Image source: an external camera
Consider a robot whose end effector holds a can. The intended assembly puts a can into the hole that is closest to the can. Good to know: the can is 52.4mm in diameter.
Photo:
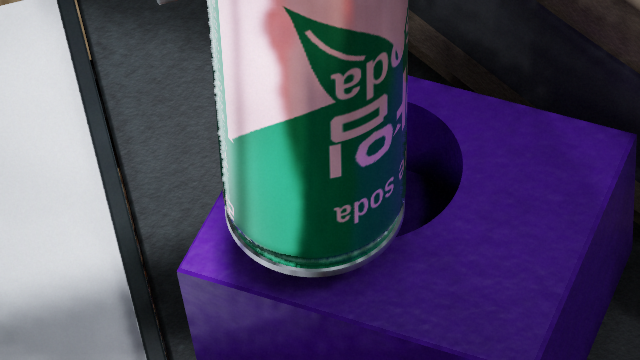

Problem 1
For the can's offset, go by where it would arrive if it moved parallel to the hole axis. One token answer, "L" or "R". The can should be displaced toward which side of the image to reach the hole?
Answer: R
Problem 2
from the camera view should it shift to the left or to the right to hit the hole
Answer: to the right
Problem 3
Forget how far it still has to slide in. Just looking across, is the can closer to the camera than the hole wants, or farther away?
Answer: closer
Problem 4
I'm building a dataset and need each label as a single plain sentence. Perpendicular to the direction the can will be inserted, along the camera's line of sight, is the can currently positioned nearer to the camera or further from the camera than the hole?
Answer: It is positioned nearer to the camera.
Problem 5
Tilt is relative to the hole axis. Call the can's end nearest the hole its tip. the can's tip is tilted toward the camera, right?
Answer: yes
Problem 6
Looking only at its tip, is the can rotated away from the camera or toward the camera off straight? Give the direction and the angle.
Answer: Toward the camera, 1.8°
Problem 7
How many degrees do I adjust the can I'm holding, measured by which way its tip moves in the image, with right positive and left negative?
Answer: 3.9°
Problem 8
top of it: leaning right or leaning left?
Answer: right
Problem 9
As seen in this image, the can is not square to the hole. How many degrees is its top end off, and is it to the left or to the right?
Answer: 3.9 degrees, to the right
